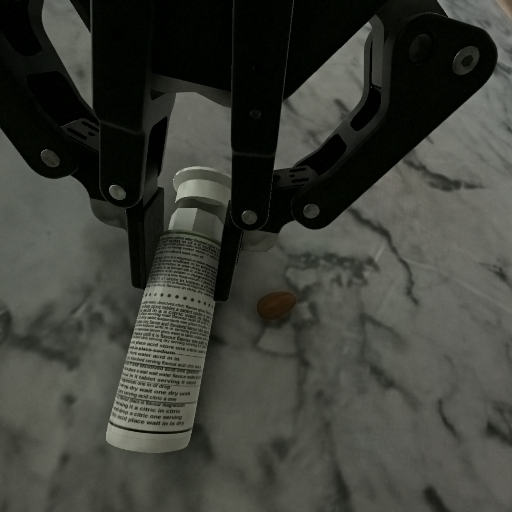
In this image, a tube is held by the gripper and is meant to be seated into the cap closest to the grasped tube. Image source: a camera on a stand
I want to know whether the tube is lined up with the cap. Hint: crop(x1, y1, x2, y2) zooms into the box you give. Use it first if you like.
crop(70, 120, 320, 370)
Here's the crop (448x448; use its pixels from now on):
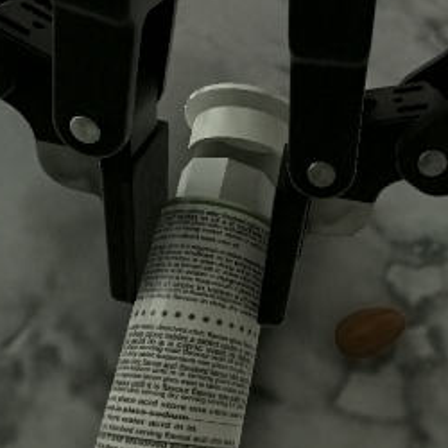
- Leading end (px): [229, 180]
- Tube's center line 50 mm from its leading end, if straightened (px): [187, 378]
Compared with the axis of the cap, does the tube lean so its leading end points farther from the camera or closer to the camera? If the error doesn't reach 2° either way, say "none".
none
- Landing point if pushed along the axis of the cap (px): [232, 163]
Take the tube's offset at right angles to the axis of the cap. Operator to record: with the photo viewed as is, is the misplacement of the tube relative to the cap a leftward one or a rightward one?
Leftward
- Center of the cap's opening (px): [242, 166]
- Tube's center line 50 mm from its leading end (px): [184, 378]
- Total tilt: 1°
